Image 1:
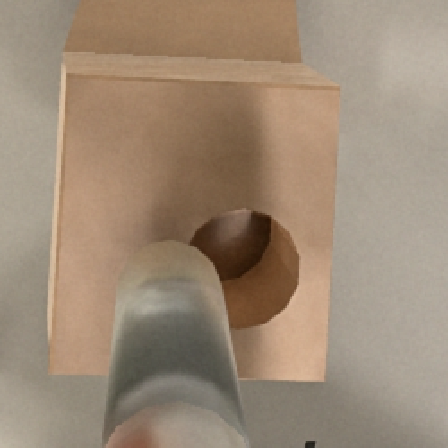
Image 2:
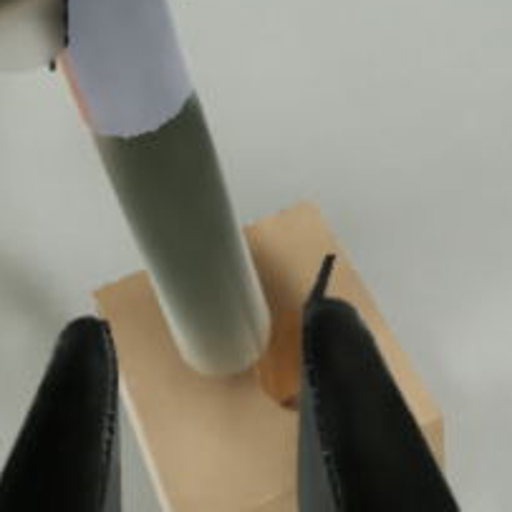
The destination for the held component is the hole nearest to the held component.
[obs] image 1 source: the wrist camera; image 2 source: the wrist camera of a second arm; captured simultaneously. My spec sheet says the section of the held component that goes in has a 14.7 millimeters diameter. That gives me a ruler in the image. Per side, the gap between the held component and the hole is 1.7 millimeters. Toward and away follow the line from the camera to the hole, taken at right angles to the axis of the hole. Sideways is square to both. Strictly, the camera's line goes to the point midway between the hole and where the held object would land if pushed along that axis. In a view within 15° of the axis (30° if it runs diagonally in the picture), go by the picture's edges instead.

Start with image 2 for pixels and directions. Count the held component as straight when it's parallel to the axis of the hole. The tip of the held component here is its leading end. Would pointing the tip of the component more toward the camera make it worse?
No
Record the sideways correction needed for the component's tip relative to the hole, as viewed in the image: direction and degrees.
Left, 6°
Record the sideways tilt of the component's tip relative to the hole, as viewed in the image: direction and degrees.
Right, 6°
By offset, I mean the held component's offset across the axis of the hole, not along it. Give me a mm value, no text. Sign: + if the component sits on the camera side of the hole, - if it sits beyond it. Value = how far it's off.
2.6
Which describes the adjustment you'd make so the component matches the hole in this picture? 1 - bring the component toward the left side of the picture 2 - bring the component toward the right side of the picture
2
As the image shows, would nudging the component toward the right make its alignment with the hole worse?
No
